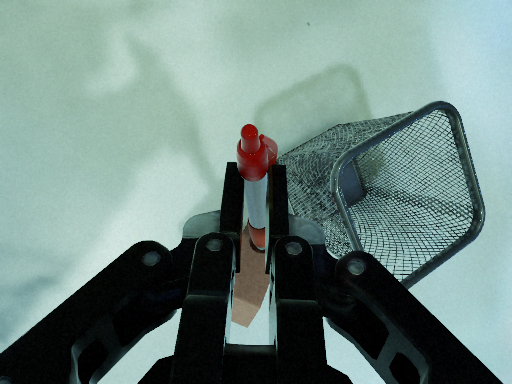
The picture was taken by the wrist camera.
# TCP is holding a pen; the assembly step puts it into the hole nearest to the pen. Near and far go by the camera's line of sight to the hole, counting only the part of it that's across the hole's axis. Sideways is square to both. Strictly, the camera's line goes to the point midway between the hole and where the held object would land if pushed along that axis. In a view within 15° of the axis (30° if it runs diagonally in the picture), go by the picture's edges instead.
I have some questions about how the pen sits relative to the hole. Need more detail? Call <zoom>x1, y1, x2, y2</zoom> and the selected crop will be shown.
<zoom>210, 210, 310, 310</zoom>
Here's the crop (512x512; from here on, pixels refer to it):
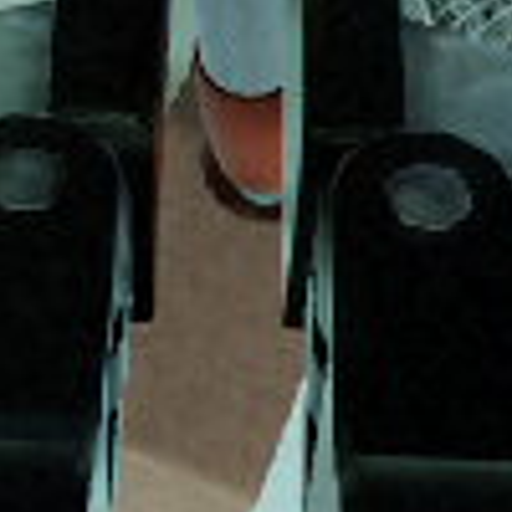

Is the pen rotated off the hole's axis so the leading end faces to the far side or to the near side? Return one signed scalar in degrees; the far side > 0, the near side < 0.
14

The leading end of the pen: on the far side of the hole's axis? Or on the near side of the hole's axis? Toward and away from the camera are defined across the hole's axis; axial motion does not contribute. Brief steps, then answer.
Leading end at (266, 187), hole at (262, 164)
Gap along the axis ≈ 1.9 mm
Pushed straight in, it lands at (263, 194)
Its miss has a component of 26.8 px to the near side
Scale that way ≈ 7.51 px/mm
Offset = 26.8 / 7.51 = 3.6 mm
Answer: near side

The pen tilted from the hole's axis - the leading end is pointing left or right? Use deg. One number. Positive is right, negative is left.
7
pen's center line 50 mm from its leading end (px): (252, 62)
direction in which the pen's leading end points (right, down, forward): [0.04, 0.36, 0.93]
